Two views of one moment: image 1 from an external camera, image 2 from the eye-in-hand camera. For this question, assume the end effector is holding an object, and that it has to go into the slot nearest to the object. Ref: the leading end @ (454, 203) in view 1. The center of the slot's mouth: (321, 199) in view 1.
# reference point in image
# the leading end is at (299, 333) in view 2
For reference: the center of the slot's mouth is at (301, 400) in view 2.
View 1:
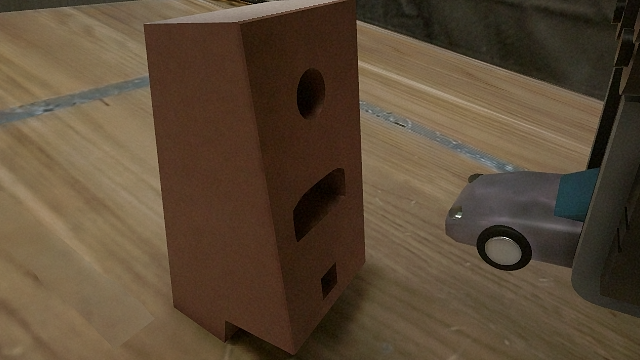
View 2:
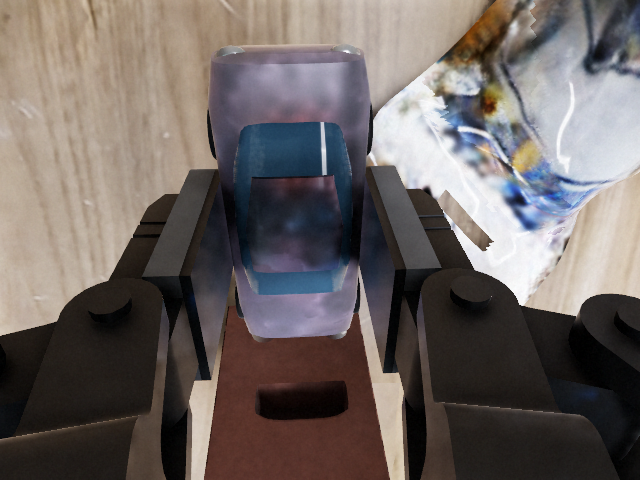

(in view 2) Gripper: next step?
Swing the object's rear end 4° further from the camera, pivoting on its leading end. Move the object 9 mm further from the camera. Then push it straight in.
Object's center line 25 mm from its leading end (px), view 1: (568, 221)
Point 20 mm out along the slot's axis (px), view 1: (379, 214)
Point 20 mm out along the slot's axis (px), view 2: (300, 359)
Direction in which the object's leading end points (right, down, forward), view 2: [0.00, 0.78, 0.63]
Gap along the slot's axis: 41 mm
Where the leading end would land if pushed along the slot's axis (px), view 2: (302, 425)
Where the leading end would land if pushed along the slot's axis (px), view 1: (319, 173)
